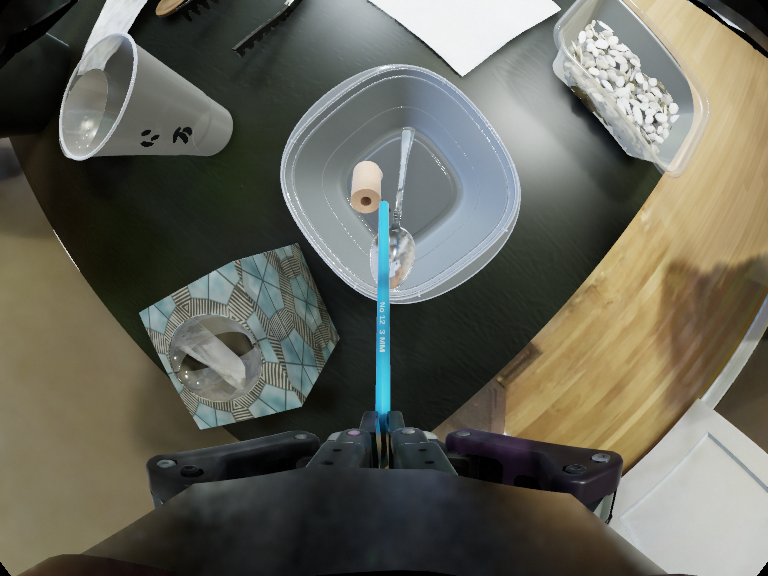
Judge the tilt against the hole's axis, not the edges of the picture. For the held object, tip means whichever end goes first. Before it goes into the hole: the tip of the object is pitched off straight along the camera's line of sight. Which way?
Toward the lens
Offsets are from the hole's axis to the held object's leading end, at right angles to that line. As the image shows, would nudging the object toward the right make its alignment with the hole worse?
Yes
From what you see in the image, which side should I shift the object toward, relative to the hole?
The left
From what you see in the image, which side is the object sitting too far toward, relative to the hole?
The right
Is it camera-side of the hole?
Yes.
